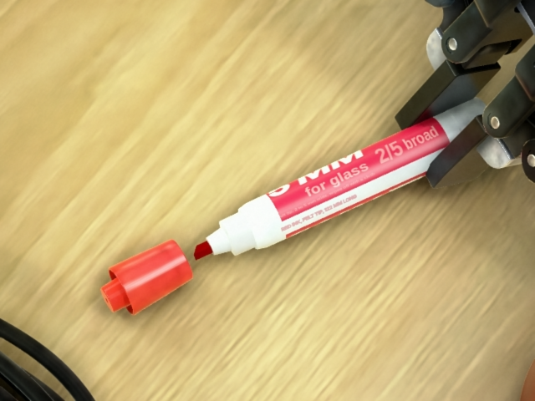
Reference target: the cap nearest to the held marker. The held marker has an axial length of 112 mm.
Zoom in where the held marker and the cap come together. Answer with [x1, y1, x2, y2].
[140, 180, 290, 330]
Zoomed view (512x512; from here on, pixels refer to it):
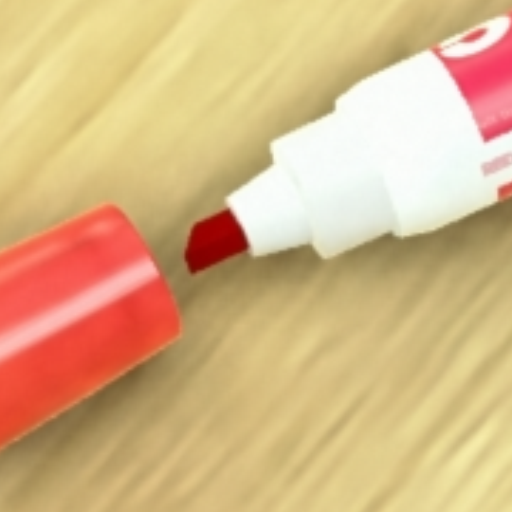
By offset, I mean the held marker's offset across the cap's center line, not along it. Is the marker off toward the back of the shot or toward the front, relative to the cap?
Toward the front
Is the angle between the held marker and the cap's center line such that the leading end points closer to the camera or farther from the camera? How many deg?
3° farther
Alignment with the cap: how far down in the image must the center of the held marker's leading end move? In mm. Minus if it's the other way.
-1
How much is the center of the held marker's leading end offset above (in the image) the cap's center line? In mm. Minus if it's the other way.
-1
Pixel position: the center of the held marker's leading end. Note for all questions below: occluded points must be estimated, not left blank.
[183, 259]
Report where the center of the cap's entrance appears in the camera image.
[144, 269]
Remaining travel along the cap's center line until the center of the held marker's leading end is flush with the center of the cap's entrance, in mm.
3 mm
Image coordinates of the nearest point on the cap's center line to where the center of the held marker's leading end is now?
[174, 253]
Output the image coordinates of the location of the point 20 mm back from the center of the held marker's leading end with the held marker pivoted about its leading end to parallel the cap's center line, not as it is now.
[357, 163]
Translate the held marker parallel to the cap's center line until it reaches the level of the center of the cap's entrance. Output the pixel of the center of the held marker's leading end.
[153, 275]
